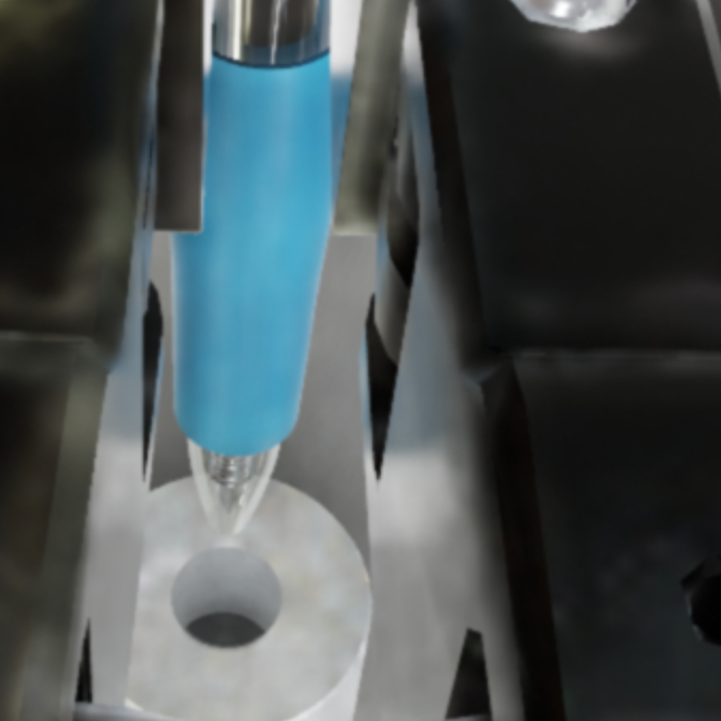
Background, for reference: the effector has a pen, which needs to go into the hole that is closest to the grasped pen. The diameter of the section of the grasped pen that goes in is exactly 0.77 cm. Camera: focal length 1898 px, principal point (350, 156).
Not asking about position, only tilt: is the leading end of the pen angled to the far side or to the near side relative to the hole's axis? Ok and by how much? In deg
Near side, 6.6°
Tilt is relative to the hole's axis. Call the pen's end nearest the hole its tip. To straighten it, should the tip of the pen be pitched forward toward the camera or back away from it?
The tip should be pitched back away from the camera.
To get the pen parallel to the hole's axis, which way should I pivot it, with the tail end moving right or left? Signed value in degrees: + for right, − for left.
-0.5
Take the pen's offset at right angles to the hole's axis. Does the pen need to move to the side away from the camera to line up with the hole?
No
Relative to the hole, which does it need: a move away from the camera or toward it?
toward
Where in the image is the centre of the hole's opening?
(226, 596)
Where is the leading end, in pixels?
(228, 517)
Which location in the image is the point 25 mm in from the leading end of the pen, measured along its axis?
(242, 317)
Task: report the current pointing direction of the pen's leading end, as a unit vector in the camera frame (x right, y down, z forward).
[-0.09, 0.73, 0.68]
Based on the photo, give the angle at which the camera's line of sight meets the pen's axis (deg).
36.4°
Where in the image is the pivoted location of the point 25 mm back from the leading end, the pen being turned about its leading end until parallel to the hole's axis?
(238, 348)
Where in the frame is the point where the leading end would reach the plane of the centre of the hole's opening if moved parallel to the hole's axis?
(225, 570)
